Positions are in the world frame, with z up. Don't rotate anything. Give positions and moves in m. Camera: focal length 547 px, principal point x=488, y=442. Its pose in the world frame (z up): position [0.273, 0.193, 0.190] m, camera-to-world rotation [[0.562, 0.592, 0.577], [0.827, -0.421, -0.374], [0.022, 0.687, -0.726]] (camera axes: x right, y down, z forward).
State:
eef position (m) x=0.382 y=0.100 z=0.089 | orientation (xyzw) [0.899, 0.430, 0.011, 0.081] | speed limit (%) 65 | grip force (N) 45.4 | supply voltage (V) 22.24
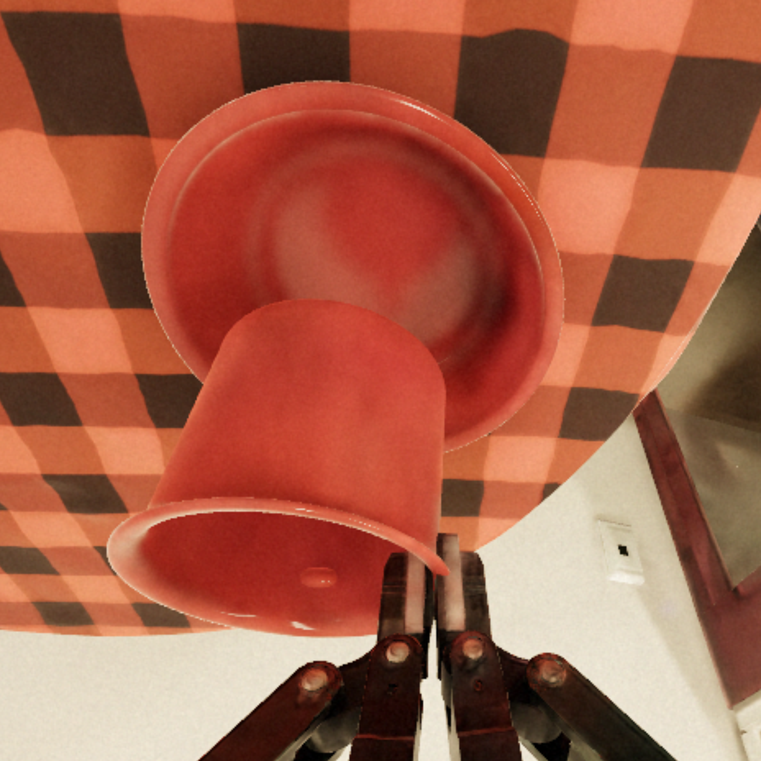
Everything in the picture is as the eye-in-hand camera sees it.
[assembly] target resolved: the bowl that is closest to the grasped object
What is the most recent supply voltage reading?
22.24 V

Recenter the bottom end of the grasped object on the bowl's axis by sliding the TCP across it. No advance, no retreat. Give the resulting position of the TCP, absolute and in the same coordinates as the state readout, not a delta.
x=0.379 y=0.109 z=0.089

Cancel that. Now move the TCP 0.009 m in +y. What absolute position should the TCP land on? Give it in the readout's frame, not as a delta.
x=0.382 y=0.109 z=0.089
